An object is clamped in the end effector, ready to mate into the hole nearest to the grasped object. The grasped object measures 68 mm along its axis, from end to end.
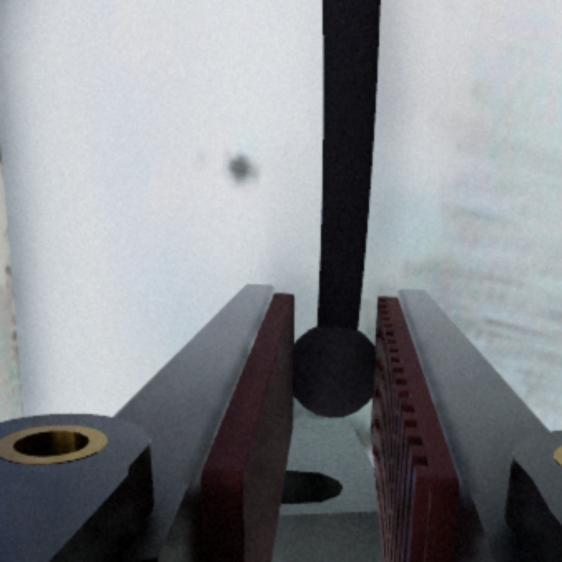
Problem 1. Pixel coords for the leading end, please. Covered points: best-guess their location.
(332, 417)

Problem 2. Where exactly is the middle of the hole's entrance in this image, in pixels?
(286, 486)

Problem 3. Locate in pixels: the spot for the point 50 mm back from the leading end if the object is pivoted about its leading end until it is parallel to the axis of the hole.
(340, 52)

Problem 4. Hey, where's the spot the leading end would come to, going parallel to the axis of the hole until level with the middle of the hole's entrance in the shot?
(330, 500)

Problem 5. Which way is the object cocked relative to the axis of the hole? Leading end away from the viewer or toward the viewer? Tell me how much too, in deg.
Toward, 2°

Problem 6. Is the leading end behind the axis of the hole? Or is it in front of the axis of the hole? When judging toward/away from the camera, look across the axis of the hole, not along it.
In front

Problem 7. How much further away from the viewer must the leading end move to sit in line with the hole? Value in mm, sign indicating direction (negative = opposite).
6.1
